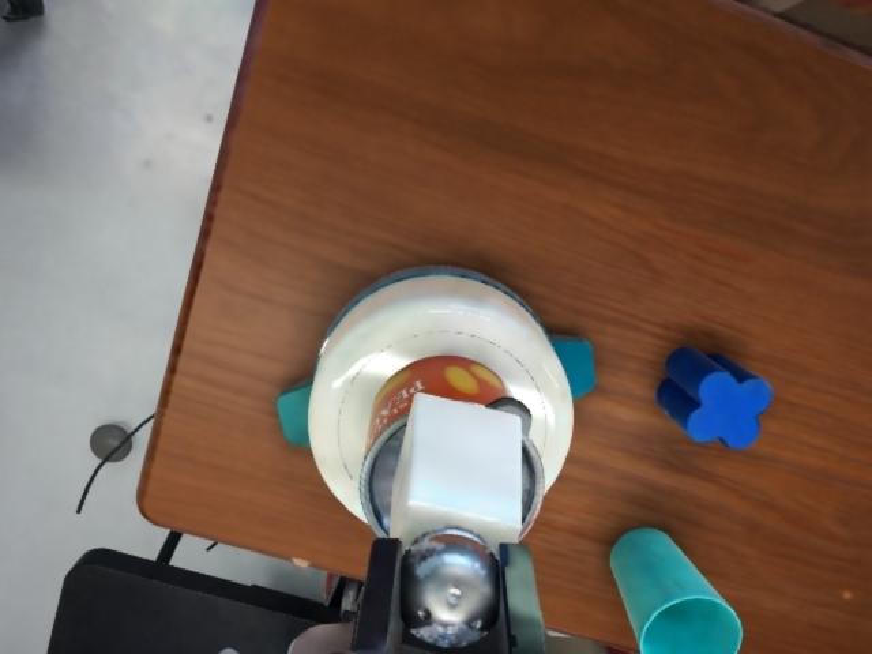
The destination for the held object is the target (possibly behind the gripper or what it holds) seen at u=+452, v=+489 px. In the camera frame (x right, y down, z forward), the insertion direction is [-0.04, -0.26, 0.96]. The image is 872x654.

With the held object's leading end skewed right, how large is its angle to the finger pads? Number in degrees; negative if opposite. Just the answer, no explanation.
1
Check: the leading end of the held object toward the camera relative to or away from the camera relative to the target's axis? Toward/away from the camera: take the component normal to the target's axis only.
Toward
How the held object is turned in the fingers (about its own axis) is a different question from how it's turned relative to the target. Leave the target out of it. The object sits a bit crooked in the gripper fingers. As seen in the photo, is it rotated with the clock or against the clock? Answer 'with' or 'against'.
with
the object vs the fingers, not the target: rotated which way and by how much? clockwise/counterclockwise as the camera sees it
clockwise, 12°
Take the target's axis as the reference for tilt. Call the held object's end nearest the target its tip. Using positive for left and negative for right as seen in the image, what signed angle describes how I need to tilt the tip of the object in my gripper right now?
5°
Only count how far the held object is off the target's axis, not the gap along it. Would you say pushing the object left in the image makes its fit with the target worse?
No
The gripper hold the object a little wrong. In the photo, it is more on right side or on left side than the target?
Right side
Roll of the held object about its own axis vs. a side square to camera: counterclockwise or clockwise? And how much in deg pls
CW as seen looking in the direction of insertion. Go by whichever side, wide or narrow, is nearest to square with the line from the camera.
11 deg clockwise
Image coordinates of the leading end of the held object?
[455, 450]
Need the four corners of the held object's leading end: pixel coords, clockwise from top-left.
[415, 389], [521, 414], [494, 507], [392, 483]
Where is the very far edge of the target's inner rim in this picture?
[462, 560]
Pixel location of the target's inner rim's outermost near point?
[441, 412]
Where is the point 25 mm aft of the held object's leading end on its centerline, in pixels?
[454, 489]
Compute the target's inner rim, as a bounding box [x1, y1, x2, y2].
[369, 412, 534, 561]
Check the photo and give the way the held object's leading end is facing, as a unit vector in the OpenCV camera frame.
[0.05, -0.27, 0.96]
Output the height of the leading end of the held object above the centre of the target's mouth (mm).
7.1
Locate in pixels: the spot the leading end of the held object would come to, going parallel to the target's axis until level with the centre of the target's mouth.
[454, 440]
